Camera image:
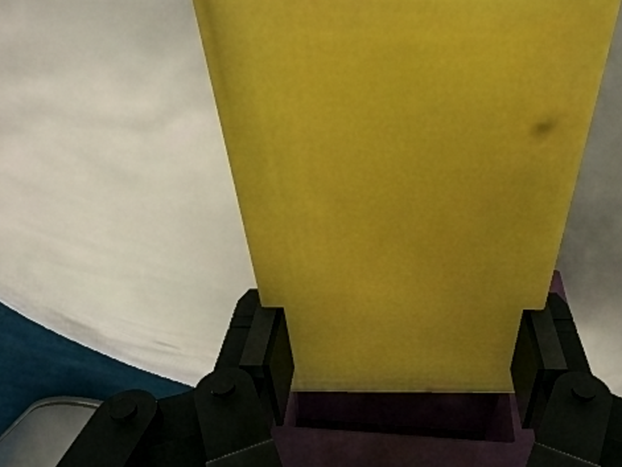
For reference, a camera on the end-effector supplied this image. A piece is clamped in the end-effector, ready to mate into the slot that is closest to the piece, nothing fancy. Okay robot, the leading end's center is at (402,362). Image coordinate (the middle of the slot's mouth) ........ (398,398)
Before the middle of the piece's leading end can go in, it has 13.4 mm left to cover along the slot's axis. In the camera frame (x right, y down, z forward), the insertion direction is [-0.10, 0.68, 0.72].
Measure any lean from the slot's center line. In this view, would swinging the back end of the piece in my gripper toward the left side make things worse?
Yes
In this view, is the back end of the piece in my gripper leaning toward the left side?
Yes
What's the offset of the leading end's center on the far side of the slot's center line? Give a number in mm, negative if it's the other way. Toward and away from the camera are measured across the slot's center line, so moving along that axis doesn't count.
4
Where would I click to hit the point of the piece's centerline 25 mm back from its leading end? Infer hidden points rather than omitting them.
(403,300)
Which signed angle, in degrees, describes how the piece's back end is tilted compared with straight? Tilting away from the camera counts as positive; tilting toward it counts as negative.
+4°
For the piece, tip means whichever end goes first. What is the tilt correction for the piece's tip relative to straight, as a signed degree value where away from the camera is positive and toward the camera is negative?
+4°
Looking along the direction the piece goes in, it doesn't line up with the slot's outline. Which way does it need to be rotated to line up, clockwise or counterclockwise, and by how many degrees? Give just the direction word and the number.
clockwise 2
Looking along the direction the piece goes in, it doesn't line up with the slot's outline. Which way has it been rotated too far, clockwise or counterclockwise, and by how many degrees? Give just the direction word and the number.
counterclockwise 2
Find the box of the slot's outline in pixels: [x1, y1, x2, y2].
[276, 357, 515, 443]
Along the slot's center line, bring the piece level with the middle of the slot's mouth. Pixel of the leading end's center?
(398,388)
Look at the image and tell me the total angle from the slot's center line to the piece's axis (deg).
6
